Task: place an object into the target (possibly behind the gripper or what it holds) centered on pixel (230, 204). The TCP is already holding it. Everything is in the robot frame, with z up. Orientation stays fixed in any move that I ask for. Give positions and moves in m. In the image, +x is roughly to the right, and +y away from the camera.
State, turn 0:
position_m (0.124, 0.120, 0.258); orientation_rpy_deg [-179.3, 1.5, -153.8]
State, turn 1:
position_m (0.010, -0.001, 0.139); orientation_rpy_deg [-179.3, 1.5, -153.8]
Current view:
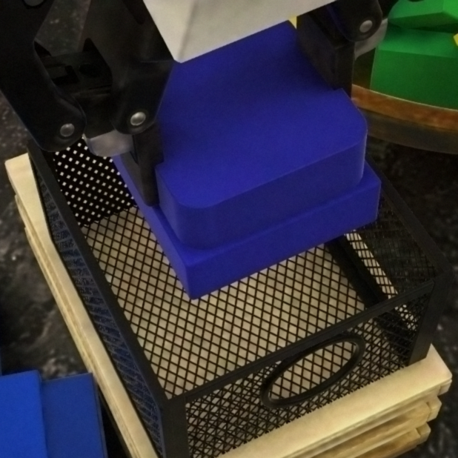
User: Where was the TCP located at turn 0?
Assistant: (0.124, 0.120, 0.258)
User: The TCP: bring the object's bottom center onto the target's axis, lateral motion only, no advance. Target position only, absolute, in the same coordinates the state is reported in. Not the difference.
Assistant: (0.007, -0.004, 0.139)
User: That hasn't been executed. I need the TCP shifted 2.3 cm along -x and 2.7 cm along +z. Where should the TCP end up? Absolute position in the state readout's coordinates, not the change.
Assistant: (-0.013, -0.001, 0.166)
